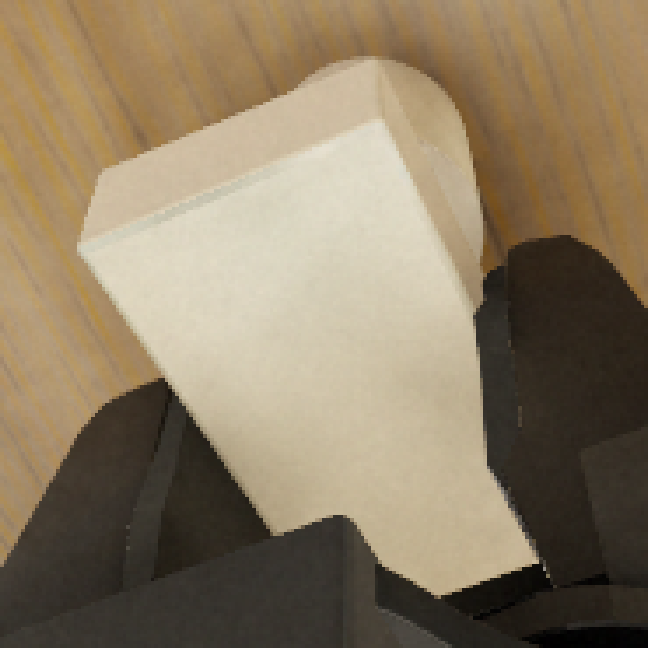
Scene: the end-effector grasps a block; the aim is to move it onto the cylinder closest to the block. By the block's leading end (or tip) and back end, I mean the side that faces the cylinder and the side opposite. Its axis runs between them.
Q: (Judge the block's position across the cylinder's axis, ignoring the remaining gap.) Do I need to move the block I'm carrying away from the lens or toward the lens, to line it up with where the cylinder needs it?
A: I need to move it away from the lens.

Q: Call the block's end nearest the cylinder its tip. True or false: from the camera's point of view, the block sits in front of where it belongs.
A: True

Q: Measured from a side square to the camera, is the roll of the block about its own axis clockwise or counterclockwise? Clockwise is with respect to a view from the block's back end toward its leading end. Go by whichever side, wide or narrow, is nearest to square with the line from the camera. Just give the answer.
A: Counterclockwise

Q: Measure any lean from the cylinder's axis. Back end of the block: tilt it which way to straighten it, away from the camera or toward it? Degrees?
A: Toward the camera, 5°

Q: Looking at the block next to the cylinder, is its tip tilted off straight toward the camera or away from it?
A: Its tip is tilted off toward the camera.

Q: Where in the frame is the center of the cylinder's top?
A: (372, 237)

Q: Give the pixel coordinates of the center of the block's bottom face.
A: (365, 345)

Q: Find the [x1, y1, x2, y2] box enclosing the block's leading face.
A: [97, 52, 591, 573]

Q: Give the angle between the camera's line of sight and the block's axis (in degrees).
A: 36

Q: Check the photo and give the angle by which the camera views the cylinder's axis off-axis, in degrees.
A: 26

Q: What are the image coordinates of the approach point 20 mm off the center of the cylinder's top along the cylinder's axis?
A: (373, 312)

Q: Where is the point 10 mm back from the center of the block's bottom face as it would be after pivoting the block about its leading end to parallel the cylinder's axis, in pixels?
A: (365, 395)

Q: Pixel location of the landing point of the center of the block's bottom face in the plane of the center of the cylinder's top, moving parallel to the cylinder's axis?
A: (366, 226)

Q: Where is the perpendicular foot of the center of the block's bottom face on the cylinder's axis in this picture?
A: (373, 358)
